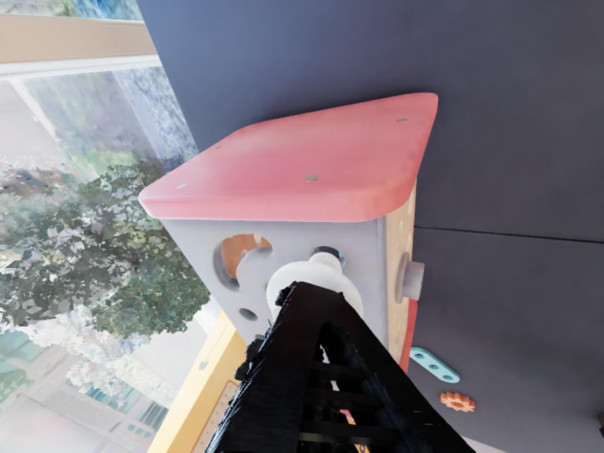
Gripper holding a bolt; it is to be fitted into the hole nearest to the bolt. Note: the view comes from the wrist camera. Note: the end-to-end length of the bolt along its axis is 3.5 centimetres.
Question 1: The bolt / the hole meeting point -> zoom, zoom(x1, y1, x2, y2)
zoom(270, 220, 370, 320)
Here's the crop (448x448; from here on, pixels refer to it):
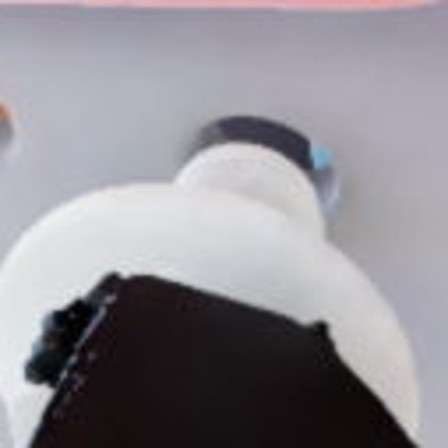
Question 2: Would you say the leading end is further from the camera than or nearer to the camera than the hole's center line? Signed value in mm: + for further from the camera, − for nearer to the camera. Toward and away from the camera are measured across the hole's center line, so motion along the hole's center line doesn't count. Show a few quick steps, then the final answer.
Leading end at (250, 196), hole at (260, 176)
Gap along the axis ≈ 3.0 mm
Pushed straight in, it lands at (258, 174)
Its miss has a component of 1.5 px nearer to the camera
Scale that way ≈ 6.64 px/mm
Offset = 1.5 / 6.64 = 0.2 mm
Final answer: -0.2
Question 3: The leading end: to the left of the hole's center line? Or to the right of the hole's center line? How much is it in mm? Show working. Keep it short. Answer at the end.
Leading end at (250, 196), hole at (260, 176)
Gap along the axis ≈ 3.0 mm
Pushed straight in, it lands at (258, 174)
Its miss has a component of 1.7 px to the left
Scale that way ≈ 10.08 px/mm
Offset = 1.7 / 10.08 = 0.2 mm
Final answer: 0.2 mm left
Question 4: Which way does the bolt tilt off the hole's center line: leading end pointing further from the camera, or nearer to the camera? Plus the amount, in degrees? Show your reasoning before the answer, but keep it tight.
If it were straight, the bolt would be seen about 50° from end-on
It's seen about 36° from end-on
Its tail end leans 50 - 36 = 14° nearer to the camera, so its leading end points further from the camera
Final answer: 14° further
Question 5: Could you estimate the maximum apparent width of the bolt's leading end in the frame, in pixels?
140
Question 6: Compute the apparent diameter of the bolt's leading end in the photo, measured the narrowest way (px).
113
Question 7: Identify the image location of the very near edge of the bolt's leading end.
(271, 141)
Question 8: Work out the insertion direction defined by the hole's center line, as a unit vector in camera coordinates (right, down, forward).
[0.35, -0.60, 0.72]
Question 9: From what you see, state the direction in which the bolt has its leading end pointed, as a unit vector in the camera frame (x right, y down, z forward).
[0.28, -0.41, 0.87]
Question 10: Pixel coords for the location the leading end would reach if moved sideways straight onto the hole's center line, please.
(251, 198)
